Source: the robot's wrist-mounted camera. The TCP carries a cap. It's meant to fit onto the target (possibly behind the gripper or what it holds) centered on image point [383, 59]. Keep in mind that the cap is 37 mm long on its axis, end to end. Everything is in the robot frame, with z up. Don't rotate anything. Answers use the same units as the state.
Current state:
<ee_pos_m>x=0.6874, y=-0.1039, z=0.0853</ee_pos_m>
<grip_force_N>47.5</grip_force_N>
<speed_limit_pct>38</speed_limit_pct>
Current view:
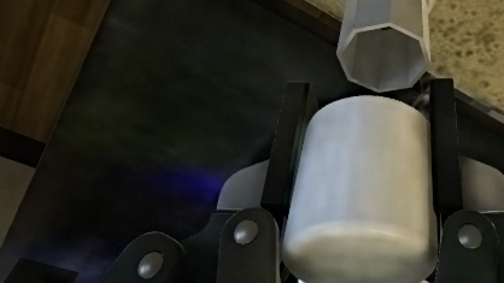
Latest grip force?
47.5 N
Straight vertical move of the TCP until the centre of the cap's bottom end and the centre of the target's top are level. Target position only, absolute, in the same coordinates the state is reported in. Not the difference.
x=0.6874, y=-0.1039, z=0.0601
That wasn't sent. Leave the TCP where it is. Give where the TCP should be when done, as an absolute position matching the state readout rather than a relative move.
x=0.6874, y=-0.1039, z=0.0853
